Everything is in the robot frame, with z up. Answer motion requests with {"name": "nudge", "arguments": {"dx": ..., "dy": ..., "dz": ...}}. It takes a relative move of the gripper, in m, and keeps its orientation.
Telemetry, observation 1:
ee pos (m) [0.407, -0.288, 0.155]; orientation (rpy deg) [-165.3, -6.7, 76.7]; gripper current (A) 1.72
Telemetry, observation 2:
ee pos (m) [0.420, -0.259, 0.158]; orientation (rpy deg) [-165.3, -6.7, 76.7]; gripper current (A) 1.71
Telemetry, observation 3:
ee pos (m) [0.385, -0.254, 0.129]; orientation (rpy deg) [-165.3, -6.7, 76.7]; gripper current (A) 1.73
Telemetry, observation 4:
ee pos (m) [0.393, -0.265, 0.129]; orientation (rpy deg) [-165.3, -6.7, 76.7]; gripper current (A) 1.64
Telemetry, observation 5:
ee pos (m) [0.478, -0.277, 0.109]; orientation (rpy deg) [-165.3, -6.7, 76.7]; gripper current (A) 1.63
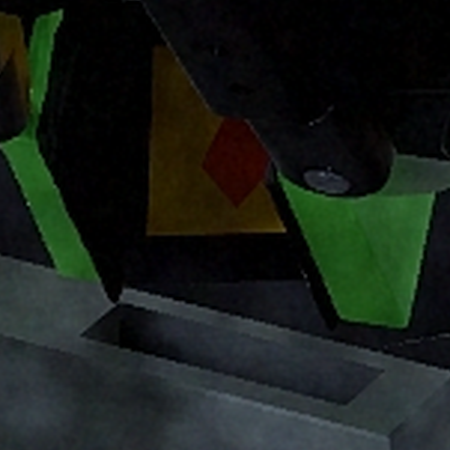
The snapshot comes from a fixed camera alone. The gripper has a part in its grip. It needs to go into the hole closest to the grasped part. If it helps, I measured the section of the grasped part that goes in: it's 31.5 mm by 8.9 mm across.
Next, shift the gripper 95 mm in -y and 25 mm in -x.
{"name": "nudge", "arguments": {"dx": -0.025, "dy": -0.095, "dz": 0.000}}
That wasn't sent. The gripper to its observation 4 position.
{"name": "nudge", "arguments": {"dx": -0.085, "dy": 0.012, "dz": 0.020}}
